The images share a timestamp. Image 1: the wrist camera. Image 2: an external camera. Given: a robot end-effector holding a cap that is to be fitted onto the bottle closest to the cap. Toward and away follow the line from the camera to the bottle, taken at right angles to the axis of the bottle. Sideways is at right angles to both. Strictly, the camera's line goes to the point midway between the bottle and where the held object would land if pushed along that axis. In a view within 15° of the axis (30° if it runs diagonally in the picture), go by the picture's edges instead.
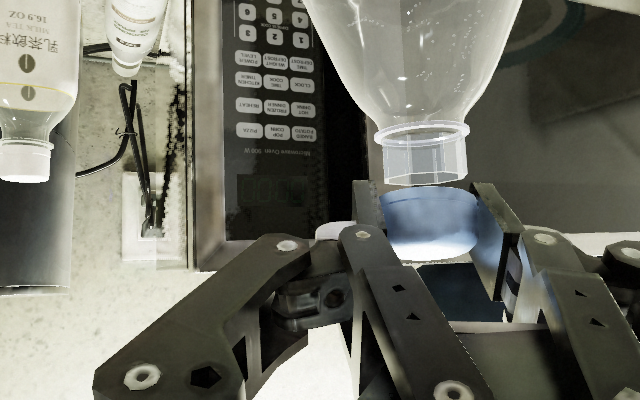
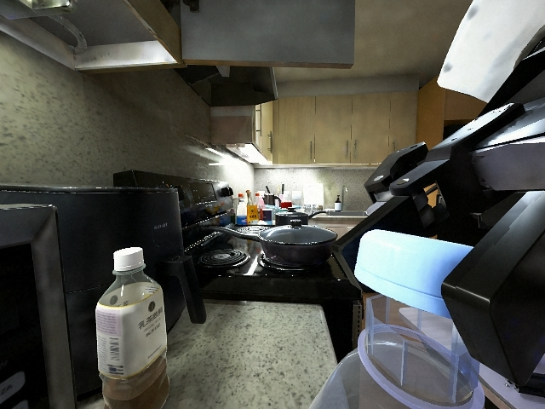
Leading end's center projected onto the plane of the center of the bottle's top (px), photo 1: (421, 179)
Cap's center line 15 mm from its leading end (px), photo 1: (425, 248)
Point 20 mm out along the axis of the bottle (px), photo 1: (428, 241)
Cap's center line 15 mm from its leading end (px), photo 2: (419, 242)

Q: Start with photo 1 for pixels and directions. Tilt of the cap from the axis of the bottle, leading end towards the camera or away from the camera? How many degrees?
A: Away, 12°
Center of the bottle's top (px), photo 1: (424, 179)
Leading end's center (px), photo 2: (412, 291)
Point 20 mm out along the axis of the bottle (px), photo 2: (417, 251)
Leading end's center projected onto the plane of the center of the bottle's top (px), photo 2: (410, 314)

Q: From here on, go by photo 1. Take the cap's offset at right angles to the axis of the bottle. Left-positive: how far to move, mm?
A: -0.9 mm

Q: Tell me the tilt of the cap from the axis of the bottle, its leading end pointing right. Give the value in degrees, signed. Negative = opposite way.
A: 1
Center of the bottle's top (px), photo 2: (414, 316)
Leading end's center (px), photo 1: (423, 202)

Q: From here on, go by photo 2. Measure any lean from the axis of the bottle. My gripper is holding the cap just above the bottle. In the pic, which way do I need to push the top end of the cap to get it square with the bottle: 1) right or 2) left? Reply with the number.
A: 2

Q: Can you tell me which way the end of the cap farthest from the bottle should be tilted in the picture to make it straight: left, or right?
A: Left
